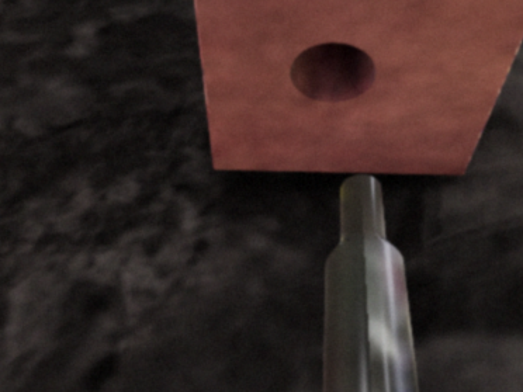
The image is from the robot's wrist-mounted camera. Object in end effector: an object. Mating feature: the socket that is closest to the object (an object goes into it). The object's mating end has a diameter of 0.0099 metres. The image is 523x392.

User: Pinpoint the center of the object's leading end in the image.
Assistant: (360, 188)
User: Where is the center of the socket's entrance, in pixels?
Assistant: (333, 74)
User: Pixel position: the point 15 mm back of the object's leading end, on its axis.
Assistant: (365, 278)
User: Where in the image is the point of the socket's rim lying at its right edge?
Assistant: (376, 72)
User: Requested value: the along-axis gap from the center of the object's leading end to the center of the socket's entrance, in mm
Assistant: 25.5
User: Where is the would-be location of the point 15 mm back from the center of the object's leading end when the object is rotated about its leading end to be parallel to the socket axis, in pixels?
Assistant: (366, 290)
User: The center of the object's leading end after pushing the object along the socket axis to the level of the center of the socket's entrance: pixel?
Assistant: (353, 66)
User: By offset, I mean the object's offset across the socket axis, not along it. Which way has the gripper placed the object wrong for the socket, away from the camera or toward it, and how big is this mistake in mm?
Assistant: Toward the camera, 1.8 mm.
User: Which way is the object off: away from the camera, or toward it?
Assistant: toward
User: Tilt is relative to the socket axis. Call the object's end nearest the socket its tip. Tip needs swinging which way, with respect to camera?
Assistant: Toward the camera.
